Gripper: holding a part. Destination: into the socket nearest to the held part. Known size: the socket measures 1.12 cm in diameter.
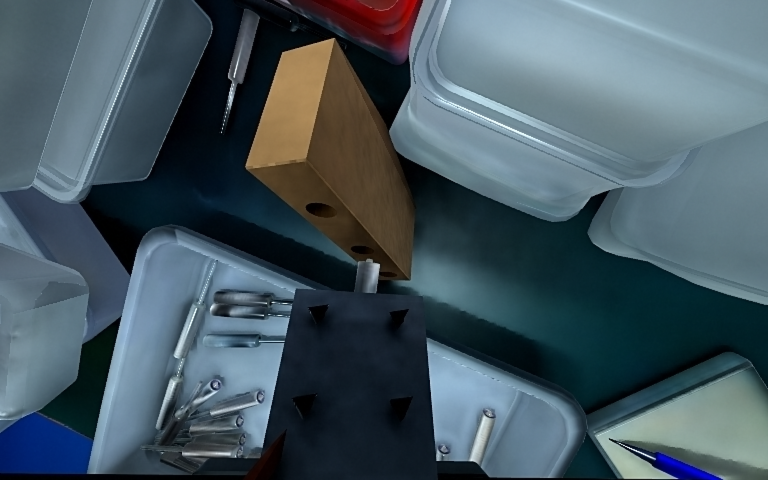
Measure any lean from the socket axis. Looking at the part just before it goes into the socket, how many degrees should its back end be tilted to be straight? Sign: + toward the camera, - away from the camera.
+15°
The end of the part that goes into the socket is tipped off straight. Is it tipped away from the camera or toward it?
toward
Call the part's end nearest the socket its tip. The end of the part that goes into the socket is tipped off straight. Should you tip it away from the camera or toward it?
away
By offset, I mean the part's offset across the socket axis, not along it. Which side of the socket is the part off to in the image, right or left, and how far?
Right, 4.0 mm
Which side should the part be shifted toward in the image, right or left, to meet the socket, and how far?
Left, 4.0 mm
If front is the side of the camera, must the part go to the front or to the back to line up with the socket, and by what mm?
To the front, 4.3 mm.
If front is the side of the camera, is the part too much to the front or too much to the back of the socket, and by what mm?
Too much to the back, 4.3 mm.
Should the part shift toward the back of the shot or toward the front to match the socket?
Toward the front
